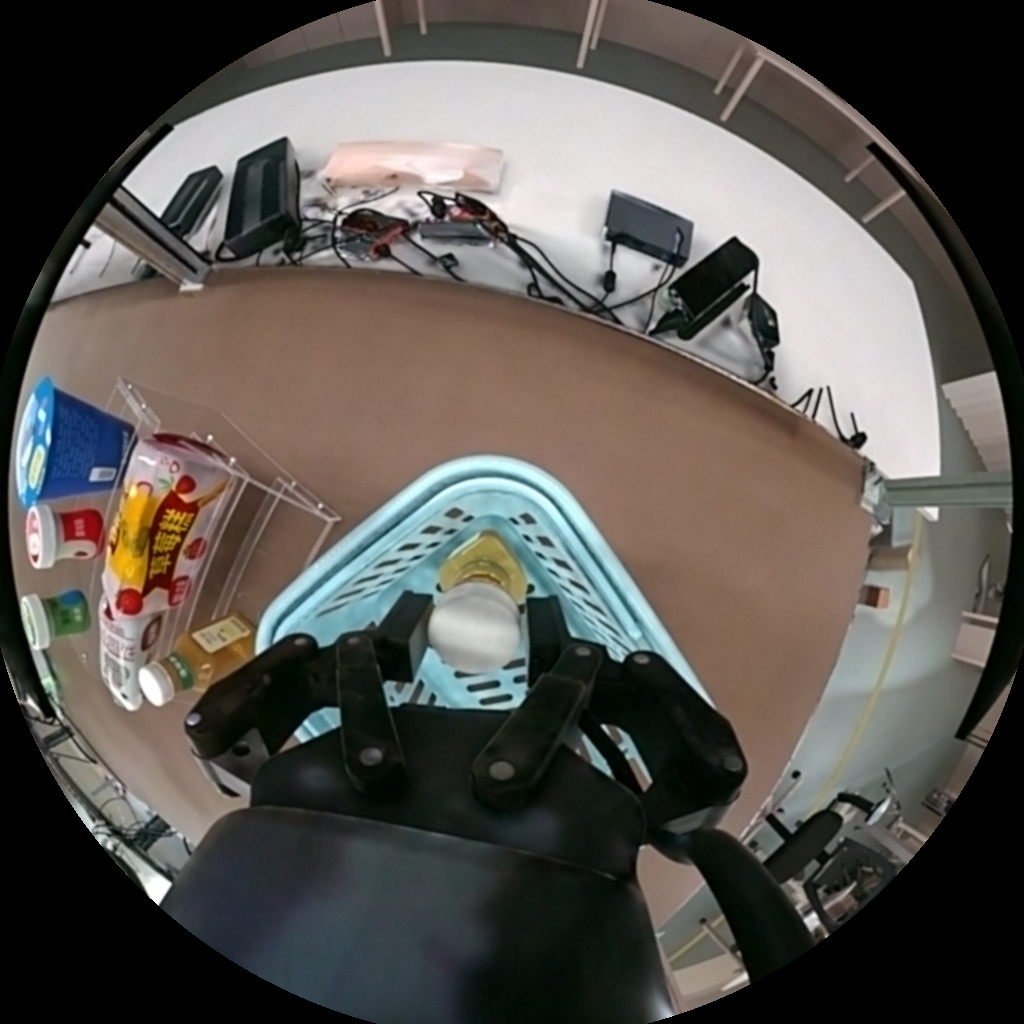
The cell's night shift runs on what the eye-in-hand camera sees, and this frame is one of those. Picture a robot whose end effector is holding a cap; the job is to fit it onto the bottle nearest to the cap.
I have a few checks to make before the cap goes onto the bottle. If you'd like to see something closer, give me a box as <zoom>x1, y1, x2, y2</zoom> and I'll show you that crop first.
<zoom>410, 530, 570, 690</zoom>
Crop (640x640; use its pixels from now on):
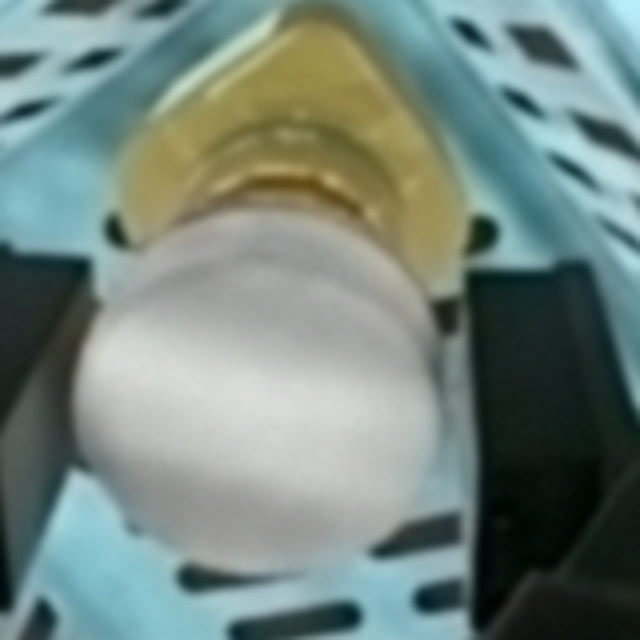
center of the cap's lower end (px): [270, 357]
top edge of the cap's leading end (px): [265, 195]
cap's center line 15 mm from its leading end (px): [257, 420]
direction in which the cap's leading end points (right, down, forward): [0.00, -0.16, 0.99]
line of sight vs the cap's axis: 27 degrees
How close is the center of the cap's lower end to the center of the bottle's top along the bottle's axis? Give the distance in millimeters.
Can't tell exactly from nearly end-on: about 43 to 66 mm. A look from the side would settle it.
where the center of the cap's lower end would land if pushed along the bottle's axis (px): [284, 259]
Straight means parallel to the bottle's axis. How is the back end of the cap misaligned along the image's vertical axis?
Tilted down
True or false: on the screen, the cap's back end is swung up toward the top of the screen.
False
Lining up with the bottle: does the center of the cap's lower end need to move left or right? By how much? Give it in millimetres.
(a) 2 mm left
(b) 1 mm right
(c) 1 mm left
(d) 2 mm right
c
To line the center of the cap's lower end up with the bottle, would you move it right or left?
left
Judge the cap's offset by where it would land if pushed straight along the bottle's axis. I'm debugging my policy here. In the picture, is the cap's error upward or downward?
Upward
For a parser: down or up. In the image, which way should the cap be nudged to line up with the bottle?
down
